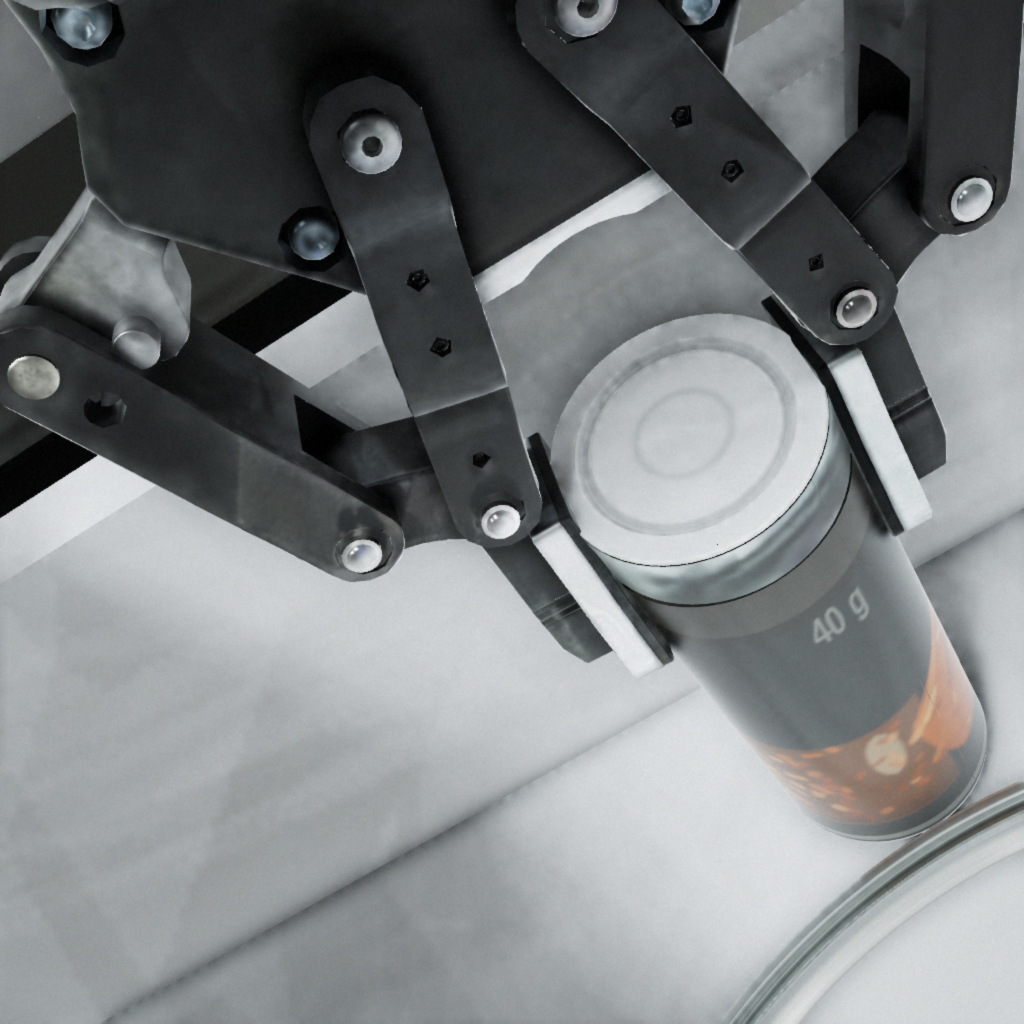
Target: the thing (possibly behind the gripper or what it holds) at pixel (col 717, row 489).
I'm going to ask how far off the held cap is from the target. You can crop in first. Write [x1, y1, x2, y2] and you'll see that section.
[460, 290, 930, 760]
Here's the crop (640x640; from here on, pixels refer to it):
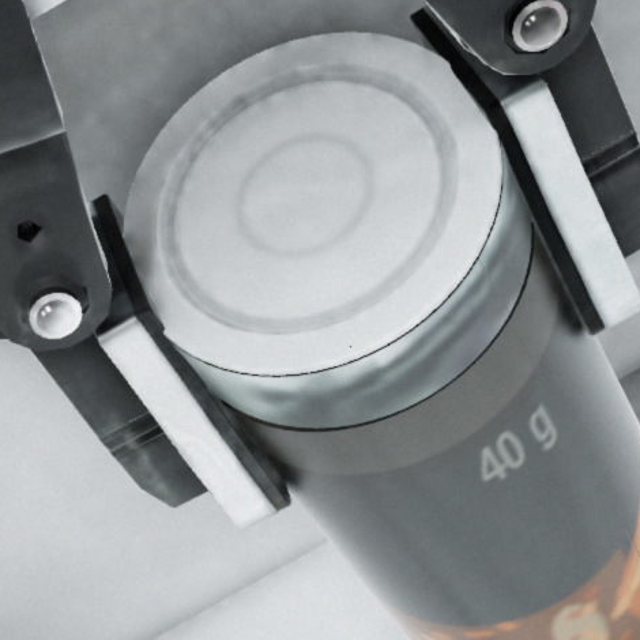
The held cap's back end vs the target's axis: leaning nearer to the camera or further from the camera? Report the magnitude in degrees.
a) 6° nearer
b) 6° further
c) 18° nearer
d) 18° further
a
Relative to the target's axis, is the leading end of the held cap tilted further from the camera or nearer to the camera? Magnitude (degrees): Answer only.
6° further
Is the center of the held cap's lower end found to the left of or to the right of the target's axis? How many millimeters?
0.2 mm right
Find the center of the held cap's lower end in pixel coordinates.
(342, 256)
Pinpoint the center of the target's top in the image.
(349, 271)
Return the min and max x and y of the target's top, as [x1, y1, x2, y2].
[181, 123, 533, 432]
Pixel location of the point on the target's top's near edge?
(430, 398)
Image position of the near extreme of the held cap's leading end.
(430, 395)
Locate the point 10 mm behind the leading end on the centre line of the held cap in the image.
(312, 208)
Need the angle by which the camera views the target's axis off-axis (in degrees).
42
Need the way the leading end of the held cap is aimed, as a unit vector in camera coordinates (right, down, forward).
[0.42, 0.48, 0.77]
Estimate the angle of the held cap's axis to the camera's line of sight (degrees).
36
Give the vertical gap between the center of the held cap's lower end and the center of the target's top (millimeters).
2.9
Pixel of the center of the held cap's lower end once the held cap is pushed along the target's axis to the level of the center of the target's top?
(352, 271)
